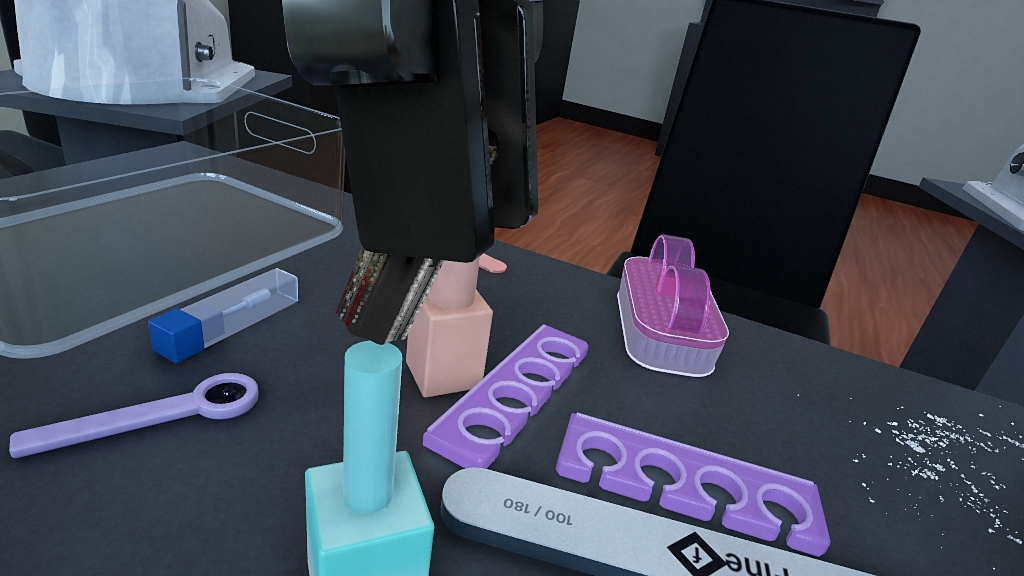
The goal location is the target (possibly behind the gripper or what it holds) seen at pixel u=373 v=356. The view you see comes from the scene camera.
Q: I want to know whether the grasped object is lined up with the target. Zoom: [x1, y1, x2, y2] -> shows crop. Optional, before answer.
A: [270, 210, 480, 420]
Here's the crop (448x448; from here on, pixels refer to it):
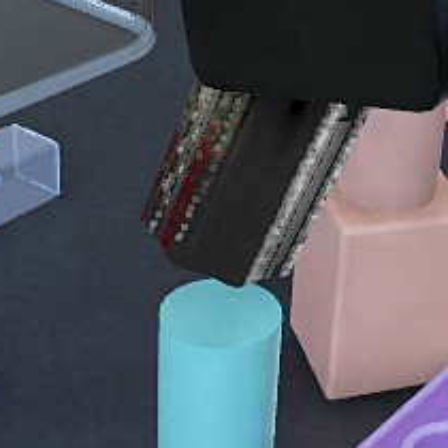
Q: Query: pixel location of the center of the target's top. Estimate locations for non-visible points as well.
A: (221,312)
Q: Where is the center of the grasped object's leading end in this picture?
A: (222,227)
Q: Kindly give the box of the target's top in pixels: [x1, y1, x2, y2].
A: [159, 278, 282, 348]
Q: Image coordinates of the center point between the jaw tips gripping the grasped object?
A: (397,48)
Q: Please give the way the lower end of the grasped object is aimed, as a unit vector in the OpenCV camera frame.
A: [-0.44, 0.73, 0.53]
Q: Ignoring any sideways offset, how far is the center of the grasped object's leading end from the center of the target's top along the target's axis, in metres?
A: 0.0101 m
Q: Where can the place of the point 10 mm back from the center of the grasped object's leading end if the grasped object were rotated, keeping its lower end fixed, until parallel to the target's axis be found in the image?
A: (226,134)
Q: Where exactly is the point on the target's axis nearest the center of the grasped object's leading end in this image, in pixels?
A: (224,225)
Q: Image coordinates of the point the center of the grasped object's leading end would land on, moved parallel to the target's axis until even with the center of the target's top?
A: (218,314)
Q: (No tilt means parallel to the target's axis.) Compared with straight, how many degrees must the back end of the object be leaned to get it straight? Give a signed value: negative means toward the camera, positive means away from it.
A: +10.2°
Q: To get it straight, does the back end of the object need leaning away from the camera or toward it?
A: Away from the camera
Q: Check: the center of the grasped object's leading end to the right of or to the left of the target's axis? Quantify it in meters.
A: 0.0002 m left
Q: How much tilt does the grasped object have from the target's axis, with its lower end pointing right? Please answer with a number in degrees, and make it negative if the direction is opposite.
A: -16.3
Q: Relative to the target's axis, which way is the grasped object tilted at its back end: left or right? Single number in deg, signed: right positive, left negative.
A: 16.3
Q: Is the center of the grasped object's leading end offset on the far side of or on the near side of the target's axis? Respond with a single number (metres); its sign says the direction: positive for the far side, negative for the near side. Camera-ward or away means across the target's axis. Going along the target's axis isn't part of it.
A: -0.0003
